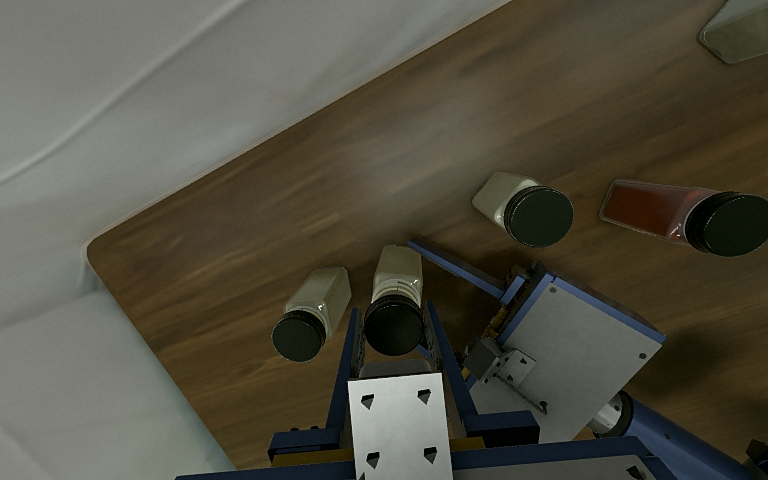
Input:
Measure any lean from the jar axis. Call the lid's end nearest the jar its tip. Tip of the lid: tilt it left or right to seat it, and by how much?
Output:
Right by 7°
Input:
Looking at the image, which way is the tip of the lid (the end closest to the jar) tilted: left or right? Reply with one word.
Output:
left
